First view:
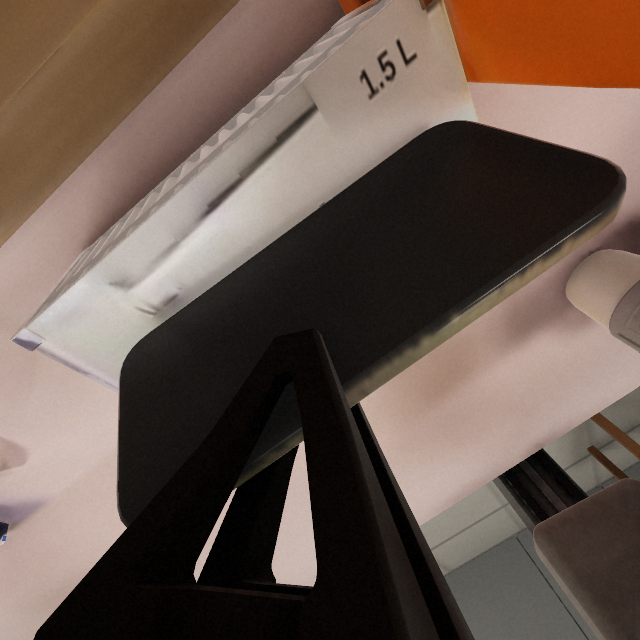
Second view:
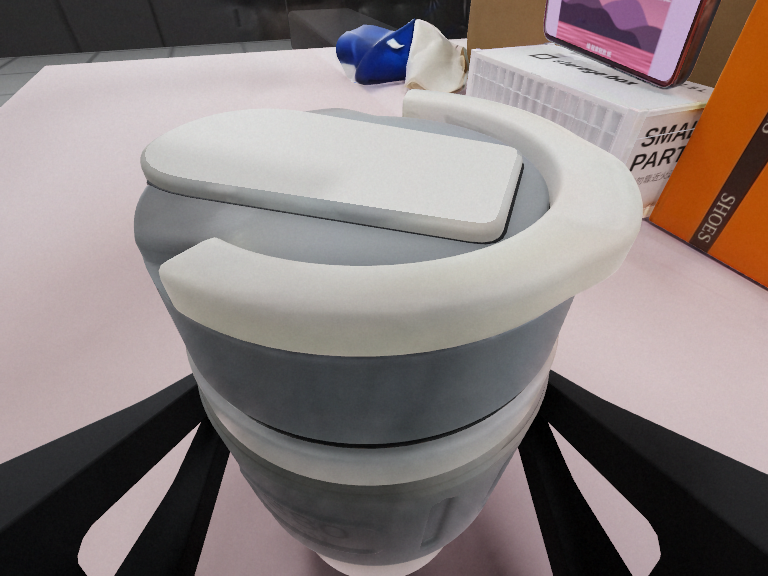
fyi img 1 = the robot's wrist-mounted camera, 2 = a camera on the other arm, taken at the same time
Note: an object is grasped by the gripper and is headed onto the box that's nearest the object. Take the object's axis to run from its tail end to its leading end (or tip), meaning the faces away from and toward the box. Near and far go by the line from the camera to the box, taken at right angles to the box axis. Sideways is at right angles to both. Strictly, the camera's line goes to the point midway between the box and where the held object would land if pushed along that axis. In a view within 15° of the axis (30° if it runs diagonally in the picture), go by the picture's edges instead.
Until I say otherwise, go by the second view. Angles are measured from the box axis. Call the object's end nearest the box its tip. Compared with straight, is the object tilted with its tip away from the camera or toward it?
It's tilted with its tip away from the camera.

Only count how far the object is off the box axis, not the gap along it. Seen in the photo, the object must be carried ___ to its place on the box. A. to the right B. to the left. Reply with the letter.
B

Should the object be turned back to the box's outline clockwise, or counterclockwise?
counterclockwise

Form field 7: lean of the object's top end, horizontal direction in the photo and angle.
Left, 5°
